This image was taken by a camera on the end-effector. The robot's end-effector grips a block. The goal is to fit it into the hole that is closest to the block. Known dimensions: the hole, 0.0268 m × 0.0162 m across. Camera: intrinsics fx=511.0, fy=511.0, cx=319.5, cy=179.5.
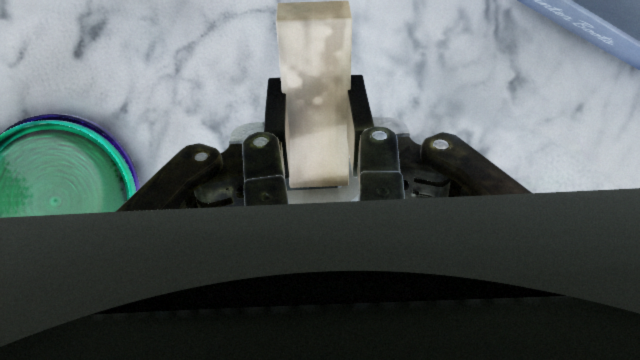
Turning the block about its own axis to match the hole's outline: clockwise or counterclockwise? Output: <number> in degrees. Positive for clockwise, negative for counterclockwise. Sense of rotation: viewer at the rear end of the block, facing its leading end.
-2
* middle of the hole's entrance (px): (309, 178)
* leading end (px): (318, 176)
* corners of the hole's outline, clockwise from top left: (279, 169), (338, 165), (341, 187), (279, 191)
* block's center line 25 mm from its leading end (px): (317, 129)
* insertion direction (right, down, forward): [0.02, 0.80, 0.60]
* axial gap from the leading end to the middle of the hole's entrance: 1.2 mm
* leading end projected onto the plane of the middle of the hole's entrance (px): (318, 178)
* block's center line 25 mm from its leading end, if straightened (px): (317, 126)
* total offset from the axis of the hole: 4.1 mm
